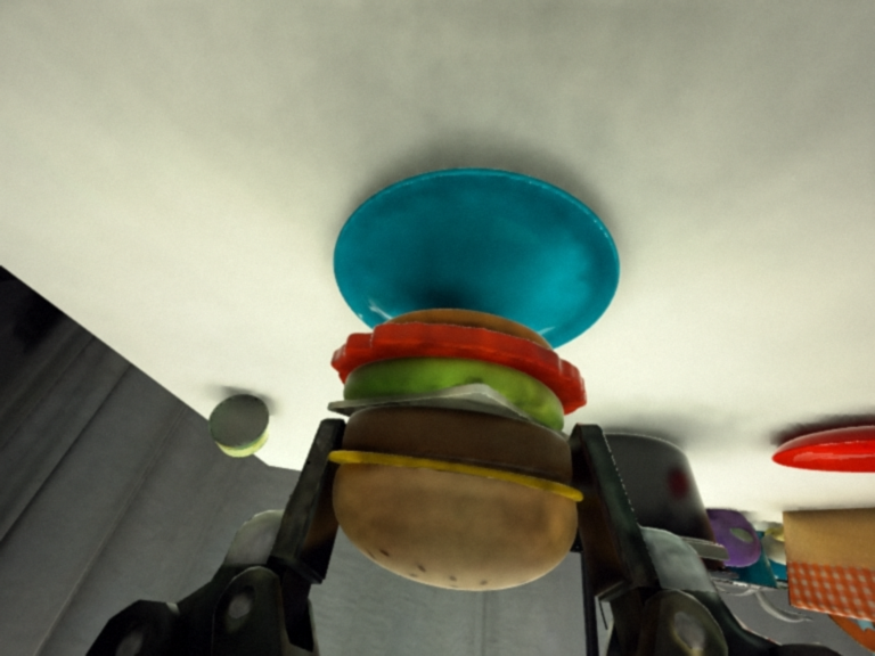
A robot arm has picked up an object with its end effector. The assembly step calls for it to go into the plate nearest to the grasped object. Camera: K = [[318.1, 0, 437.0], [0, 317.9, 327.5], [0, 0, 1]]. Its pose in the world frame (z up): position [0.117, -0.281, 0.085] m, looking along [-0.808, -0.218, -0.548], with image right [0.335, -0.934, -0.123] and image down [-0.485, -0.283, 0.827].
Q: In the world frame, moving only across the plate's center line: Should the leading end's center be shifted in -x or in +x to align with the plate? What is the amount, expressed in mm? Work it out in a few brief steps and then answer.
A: Move right ≈ 1.8 mm, along [0.36, -0.93, 0.00]
Move away from the camera ≈ -5.8 mm, along [-0.93, -0.36, 0.00]
x: 1.8 × 0.36 + -5.8 × -0.93 = 6.0 mm
=> +x, 6.0 mm

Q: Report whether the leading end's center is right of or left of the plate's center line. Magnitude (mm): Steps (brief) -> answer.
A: Leading end at (459, 350), plate at (469, 298)
Gap along the axis ≈ 19.3 mm
Pushed straight in, it lands at (464, 307)
Its miss has a component of 4.8 px left
Scale that way ≈ 2.61 px/mm
Offset = 4.8 / 2.61 = 1.8 mm
=> left, 1.8 mm

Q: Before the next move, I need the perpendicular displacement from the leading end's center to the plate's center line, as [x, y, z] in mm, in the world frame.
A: [6.1, 0.4, 0.0]

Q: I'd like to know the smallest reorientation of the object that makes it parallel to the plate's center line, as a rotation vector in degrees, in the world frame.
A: [-2, 5, 0]

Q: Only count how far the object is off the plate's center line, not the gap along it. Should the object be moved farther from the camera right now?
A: No

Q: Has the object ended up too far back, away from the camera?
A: Yes

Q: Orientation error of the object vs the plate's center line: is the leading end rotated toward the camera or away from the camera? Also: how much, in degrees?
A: toward, 6°

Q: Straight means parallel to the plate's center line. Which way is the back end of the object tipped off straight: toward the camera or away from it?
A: The back end is tipped away from the camera.
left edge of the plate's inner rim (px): (346, 288)
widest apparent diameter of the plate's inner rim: 270 px
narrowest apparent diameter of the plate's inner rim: 179 px
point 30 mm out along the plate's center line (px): (463, 370)
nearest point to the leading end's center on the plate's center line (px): (466, 342)
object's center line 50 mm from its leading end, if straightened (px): (444, 509)
